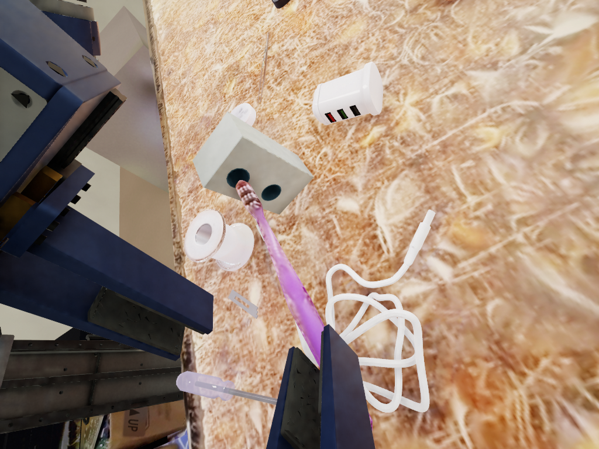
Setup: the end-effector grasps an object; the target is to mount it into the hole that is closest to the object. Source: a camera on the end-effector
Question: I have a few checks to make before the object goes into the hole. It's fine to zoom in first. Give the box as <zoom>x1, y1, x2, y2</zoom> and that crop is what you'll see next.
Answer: <zoom>190, 140, 290, 240</zoom>
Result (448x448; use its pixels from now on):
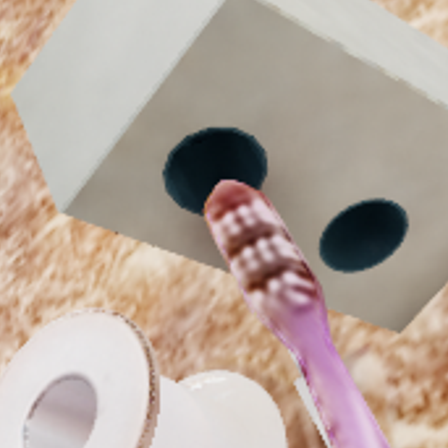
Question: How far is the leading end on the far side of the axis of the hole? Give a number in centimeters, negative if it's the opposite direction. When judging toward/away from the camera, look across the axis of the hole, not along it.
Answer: 0.27
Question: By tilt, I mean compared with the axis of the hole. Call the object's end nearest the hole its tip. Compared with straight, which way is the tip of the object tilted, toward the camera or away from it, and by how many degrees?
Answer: Toward the camera, 6°
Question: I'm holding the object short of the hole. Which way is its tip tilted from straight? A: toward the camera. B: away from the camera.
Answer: A
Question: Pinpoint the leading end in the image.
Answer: (229, 192)
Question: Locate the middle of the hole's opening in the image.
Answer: (215, 173)
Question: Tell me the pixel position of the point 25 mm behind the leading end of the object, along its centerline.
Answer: (280, 294)
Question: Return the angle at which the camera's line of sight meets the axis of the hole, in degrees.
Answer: 43 degrees
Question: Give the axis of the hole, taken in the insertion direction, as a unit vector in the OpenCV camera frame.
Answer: [-0.44, -0.71, 0.56]
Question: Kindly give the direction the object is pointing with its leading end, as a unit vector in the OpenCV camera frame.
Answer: [-0.44, -0.77, 0.47]
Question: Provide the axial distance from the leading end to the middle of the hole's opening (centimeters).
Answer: 0.31 cm
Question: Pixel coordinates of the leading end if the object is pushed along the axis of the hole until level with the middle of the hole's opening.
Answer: (223, 181)
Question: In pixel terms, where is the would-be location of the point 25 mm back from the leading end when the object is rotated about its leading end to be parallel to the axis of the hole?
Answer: (277, 284)
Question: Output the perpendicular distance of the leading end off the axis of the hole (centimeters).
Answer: 0.28 cm
